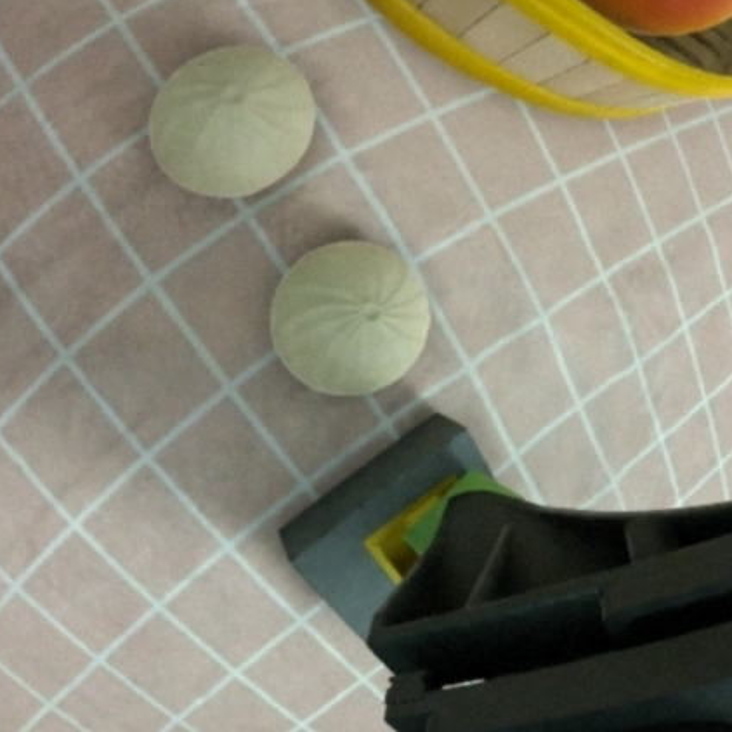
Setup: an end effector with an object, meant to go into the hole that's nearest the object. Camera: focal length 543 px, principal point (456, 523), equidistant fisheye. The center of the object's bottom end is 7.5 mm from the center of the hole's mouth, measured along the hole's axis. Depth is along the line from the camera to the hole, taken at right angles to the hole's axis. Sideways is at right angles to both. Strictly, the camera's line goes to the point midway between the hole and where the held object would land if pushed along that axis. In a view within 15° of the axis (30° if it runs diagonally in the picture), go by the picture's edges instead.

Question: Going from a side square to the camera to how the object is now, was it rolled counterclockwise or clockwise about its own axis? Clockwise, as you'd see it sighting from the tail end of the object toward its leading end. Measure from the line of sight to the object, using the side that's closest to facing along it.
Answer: Clockwise
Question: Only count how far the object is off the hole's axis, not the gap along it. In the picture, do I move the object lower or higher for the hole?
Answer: Move it lower in the picture.
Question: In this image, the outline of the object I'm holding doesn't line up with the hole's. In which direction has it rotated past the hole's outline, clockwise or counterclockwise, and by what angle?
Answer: Counterclockwise, 8°.
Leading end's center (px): (463, 530)
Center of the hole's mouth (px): (435, 545)
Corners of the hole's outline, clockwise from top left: (373, 542), (451, 482), (491, 547), (420, 602)
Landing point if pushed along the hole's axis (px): (454, 522)
